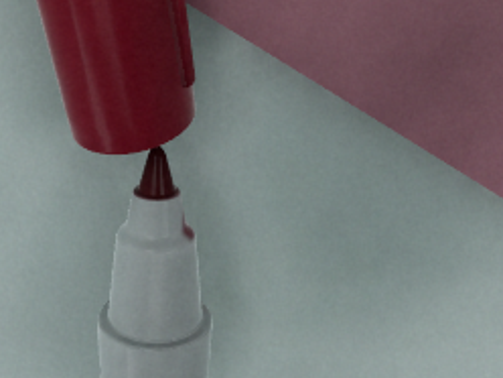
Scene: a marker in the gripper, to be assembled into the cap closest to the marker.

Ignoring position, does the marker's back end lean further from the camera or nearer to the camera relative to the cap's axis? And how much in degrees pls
11 degrees nearer
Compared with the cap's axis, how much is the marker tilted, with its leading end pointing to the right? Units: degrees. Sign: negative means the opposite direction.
11
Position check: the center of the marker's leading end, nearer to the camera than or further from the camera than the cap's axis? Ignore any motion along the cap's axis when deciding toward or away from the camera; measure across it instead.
Nearer
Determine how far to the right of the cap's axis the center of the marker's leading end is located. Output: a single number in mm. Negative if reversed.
2.3
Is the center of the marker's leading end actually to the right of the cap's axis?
Yes
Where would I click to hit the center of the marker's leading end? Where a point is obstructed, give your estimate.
(157, 143)
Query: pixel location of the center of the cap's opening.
(133, 120)
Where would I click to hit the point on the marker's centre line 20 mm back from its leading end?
(155, 285)
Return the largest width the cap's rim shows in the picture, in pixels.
111
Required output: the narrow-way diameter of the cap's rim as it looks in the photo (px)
55
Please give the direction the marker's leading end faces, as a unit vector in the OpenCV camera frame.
[0.01, -0.84, -0.55]
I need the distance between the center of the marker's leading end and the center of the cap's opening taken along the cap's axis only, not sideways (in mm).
1.9
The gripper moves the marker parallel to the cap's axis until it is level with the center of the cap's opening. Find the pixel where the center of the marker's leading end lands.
(154, 129)
